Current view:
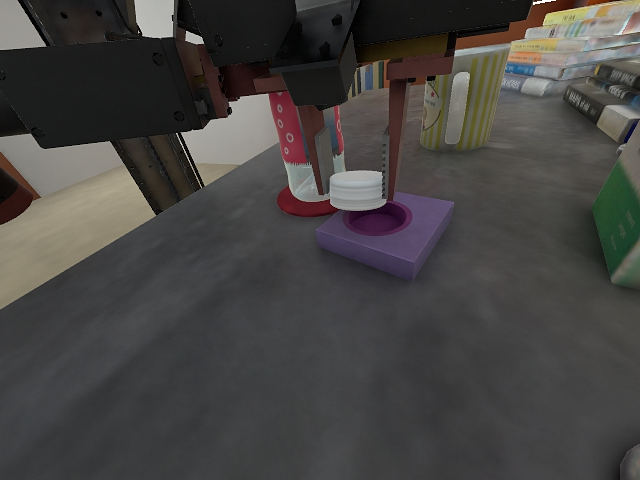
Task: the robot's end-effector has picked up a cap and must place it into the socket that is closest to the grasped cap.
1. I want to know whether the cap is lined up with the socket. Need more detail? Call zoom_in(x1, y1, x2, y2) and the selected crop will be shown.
zoom_in(290, 120, 470, 300)
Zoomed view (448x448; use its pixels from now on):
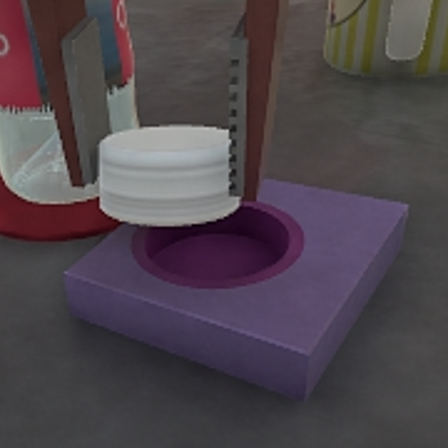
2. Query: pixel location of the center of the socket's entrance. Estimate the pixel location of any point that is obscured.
[215, 238]
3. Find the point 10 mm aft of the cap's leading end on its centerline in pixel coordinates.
[168, 170]
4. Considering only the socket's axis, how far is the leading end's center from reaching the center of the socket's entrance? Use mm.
12.1 mm
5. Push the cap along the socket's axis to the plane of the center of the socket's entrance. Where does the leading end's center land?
[171, 240]
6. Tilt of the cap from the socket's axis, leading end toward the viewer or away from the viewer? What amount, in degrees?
12 deg toward
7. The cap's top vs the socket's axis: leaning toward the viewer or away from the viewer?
away
